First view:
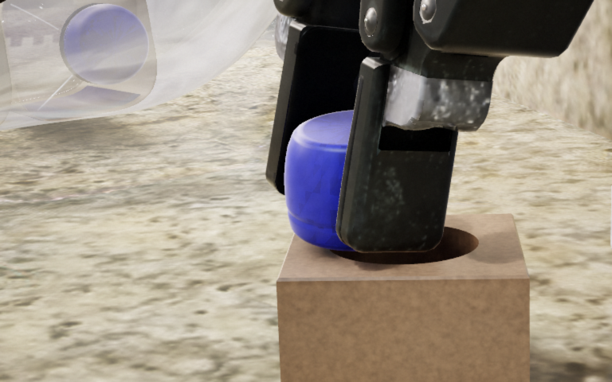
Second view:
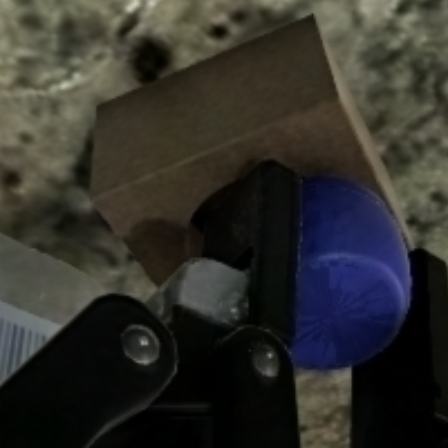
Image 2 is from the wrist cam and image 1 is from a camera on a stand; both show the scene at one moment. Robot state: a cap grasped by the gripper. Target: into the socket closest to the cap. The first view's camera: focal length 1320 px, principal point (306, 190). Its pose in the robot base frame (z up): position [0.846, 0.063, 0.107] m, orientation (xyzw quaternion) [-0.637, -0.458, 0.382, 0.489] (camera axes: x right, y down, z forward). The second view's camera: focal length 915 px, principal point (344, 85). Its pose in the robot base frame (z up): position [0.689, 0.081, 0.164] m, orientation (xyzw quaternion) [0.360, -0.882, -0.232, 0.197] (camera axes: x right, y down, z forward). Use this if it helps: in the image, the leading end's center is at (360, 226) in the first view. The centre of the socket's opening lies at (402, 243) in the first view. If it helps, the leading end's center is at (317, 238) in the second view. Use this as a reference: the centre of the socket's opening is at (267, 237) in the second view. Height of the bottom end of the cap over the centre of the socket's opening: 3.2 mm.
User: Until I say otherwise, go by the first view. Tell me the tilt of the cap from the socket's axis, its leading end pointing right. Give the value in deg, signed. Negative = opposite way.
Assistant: 1.6
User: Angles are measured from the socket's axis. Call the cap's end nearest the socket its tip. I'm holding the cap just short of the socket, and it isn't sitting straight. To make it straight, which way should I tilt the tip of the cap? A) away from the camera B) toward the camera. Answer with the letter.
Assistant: B
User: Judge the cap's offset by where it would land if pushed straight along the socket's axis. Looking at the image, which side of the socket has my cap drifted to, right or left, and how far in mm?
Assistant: Left, 9 mm
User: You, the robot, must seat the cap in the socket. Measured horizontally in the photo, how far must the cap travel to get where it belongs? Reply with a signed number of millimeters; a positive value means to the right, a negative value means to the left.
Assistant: +9 mm
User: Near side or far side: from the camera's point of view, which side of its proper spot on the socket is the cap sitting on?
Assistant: Far side
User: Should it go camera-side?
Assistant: Yes.
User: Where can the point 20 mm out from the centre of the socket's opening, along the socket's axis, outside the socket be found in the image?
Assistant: (400, 151)
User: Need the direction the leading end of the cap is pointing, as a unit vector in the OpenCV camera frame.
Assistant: [0.07, 0.93, 0.37]
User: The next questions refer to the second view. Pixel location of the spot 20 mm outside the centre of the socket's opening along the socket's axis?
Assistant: (280, 313)
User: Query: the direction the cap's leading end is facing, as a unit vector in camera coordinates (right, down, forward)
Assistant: [-0.15, -0.42, 0.89]
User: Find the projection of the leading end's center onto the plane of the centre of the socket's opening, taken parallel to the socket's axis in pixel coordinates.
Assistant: (314, 226)
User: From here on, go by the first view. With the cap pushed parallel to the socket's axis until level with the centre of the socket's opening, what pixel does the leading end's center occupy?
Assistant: (360, 240)
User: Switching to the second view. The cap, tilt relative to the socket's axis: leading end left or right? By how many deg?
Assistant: 0.9 degrees right
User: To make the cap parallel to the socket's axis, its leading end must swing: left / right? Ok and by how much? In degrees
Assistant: 0.9 degrees left
